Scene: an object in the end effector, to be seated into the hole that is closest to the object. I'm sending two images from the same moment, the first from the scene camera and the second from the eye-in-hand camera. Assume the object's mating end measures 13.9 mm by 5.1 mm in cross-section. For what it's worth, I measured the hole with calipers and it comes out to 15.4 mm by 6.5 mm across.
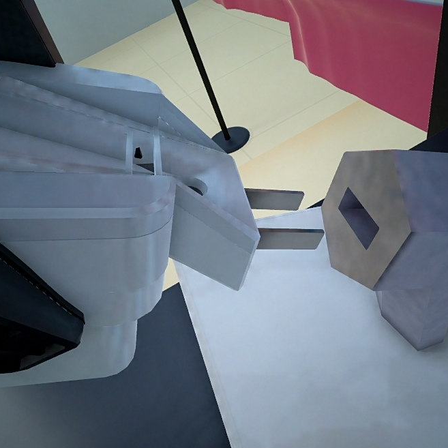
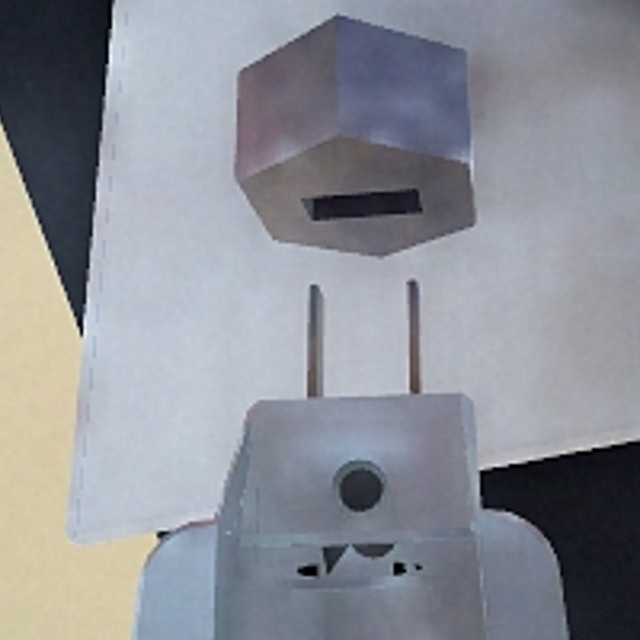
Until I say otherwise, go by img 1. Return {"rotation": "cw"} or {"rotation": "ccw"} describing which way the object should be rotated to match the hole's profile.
{"rotation": "ccw"}
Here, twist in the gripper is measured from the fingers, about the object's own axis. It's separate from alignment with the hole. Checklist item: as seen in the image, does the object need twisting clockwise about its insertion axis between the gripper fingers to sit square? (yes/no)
Yes
